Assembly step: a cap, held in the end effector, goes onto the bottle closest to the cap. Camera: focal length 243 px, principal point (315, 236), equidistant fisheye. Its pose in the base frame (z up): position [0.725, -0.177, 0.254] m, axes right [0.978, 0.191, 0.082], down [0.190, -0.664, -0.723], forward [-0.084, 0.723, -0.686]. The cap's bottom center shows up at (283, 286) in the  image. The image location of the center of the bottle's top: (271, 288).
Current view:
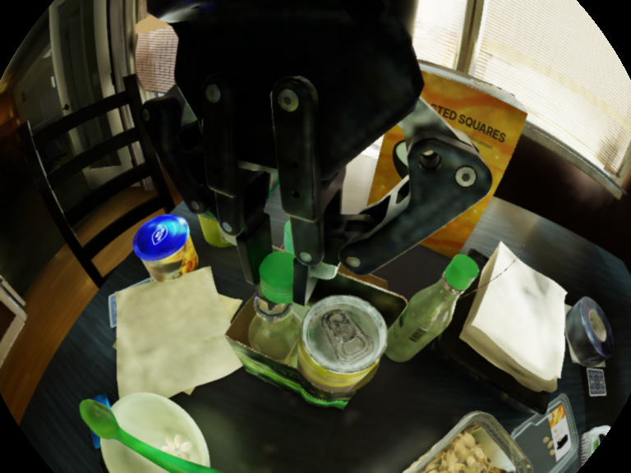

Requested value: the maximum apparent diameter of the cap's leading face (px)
43 px
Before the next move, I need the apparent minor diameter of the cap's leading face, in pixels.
35 px
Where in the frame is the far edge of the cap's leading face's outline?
(281, 270)
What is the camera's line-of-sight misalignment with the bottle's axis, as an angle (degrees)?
34.2°
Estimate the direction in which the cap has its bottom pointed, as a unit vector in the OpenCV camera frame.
[-0.08, 0.73, 0.68]
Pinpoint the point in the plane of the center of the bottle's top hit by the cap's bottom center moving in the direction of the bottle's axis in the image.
(283, 289)
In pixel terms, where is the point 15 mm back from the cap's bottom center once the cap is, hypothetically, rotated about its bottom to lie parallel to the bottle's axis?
(282, 271)
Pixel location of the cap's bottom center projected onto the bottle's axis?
(271, 285)
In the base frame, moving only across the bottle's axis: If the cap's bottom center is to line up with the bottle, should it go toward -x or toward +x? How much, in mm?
-x, 6.8 mm
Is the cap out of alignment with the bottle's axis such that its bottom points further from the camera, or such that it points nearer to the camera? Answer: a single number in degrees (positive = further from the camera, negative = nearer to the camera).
-0.3
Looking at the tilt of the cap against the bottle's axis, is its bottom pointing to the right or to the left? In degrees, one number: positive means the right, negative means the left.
0.3
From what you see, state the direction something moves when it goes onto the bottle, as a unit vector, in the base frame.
[0.00, 0.00, -1.00]
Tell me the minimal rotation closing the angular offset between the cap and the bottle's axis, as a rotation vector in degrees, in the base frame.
[0, 0, 0]
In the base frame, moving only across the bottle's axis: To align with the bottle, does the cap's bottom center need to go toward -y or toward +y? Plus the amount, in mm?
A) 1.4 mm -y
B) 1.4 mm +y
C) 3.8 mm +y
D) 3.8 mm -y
A
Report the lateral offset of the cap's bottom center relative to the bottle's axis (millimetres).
7.0 mm
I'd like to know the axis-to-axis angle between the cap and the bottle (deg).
0.4°
